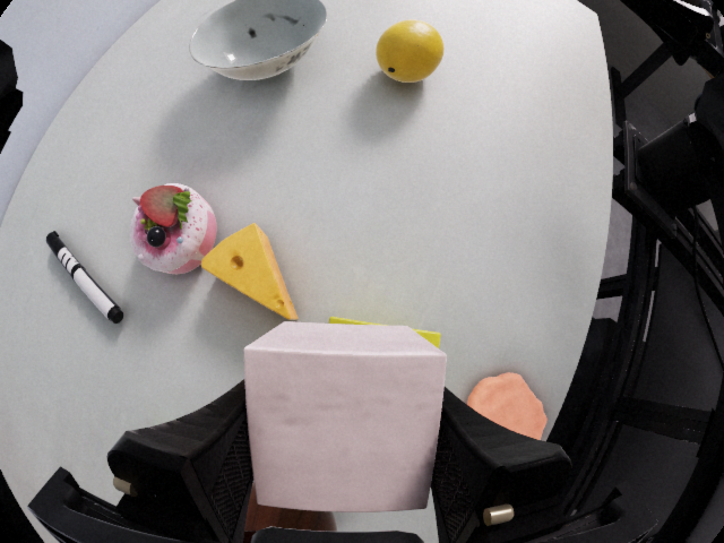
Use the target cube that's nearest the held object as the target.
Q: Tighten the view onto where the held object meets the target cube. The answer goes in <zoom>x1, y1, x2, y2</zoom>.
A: <zoom>260, 220, 570, 530</zoom>
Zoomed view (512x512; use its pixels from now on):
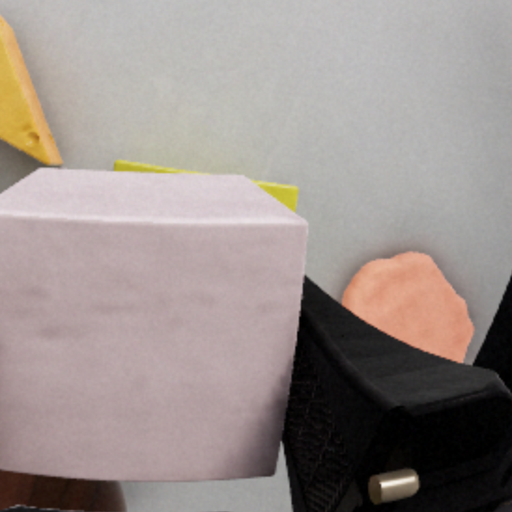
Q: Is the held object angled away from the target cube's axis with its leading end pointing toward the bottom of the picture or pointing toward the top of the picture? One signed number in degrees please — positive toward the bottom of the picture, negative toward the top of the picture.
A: -8
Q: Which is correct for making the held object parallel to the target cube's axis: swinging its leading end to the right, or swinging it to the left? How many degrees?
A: 0°
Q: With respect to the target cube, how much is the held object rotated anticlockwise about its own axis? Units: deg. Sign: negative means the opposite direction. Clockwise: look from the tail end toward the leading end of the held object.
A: 7
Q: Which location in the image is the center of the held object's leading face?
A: x=138, y=269
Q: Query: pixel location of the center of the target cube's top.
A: x=194, y=266
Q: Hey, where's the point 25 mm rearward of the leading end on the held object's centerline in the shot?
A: x=138, y=302
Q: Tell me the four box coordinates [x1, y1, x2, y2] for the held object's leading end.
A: [39, 167, 244, 355]
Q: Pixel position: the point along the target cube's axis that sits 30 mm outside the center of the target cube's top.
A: x=206, y=288
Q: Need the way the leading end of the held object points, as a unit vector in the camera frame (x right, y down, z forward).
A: [-0.05, 0.03, 1.00]
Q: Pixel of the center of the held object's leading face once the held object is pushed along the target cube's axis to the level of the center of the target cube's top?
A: x=138, y=265
